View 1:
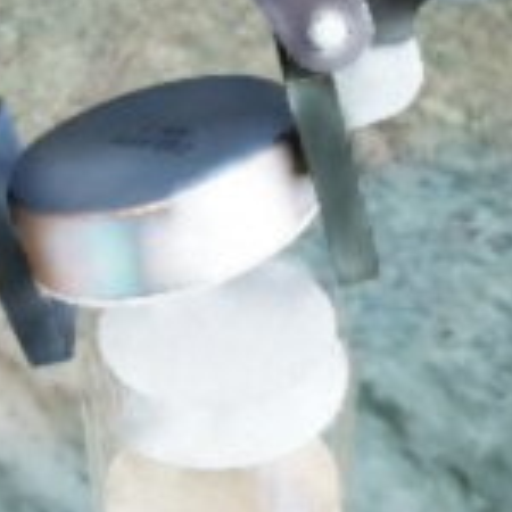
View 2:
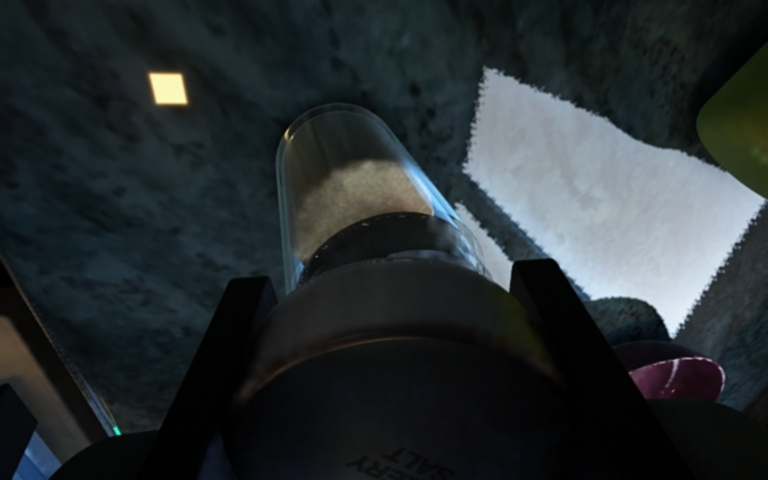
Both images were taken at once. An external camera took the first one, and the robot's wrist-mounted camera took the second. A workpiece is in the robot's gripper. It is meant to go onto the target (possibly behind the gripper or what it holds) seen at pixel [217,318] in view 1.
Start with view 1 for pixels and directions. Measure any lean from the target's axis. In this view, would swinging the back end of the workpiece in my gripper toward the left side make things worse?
Yes

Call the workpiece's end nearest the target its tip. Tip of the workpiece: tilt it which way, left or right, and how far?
13° to the left

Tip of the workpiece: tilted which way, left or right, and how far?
13° to the right

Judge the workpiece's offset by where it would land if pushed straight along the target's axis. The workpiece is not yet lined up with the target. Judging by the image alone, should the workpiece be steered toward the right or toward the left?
Toward the right

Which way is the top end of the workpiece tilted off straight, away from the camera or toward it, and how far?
Away from the camera, 8 degrees

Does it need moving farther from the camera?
No.
